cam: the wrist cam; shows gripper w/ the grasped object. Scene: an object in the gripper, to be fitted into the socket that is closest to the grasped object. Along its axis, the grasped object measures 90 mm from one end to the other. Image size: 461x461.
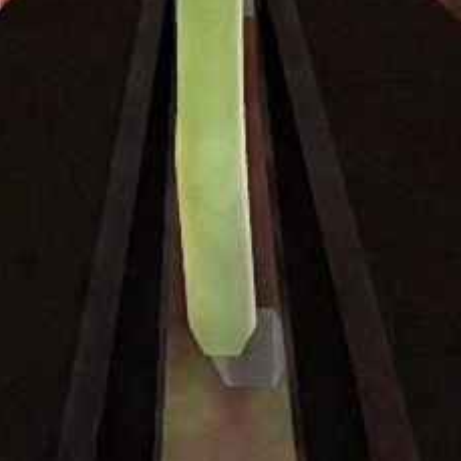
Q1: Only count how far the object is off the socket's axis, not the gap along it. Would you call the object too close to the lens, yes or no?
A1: Yes

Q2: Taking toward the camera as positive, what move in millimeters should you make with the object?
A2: -1.6 mm

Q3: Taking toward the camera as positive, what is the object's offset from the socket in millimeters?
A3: 1.6 mm

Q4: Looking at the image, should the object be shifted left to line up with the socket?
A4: No
